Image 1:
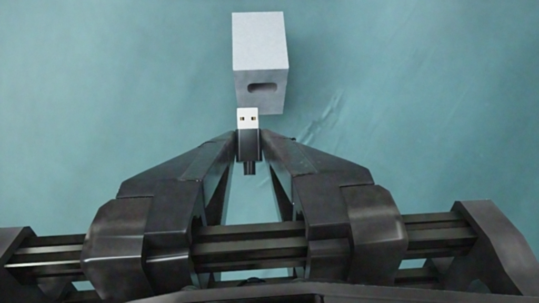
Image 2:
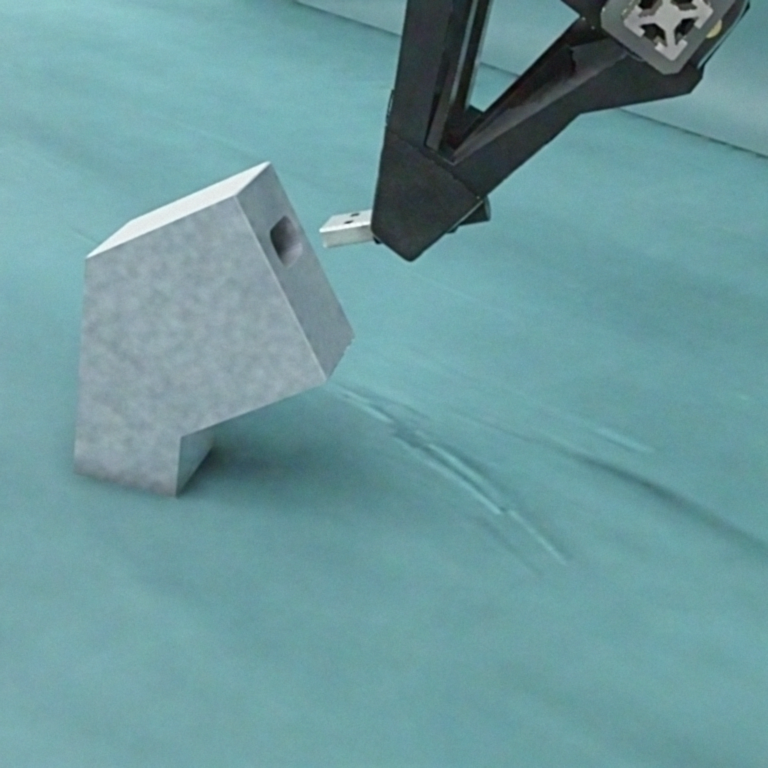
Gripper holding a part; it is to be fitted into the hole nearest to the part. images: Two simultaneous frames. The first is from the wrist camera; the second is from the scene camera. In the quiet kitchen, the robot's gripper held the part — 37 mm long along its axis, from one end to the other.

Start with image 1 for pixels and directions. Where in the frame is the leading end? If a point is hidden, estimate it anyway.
(247, 109)
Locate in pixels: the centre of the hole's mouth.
(262, 88)
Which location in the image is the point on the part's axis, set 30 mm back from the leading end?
(249, 162)
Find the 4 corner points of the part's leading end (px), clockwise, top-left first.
(236, 108), (258, 107), (258, 110), (236, 110)
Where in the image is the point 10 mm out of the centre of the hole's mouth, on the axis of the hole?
(263, 102)
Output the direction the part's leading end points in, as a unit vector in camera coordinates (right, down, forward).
[-0.05, -0.98, 0.18]
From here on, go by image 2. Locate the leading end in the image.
(328, 232)
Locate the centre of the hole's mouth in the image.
(286, 241)
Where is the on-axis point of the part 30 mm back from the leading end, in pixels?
(457, 211)
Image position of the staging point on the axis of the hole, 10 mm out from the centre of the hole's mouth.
(323, 226)
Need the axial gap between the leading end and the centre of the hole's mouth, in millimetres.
14 mm
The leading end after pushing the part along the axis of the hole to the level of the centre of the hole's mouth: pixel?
(276, 253)
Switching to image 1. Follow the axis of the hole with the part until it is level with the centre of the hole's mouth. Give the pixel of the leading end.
(246, 88)
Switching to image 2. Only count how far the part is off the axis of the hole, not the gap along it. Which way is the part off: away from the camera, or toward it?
toward
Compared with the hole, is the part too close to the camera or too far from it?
Too close
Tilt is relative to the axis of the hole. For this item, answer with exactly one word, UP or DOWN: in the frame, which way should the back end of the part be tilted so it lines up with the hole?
UP
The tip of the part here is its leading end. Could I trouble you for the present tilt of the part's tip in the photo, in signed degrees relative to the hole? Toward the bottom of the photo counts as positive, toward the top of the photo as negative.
-13°
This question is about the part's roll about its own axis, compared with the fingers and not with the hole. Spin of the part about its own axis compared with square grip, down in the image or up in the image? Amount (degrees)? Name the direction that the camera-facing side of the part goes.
Up, 1°
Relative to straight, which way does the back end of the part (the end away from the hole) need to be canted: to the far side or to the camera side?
Camera side
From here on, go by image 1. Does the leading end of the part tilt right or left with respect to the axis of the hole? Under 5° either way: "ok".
ok
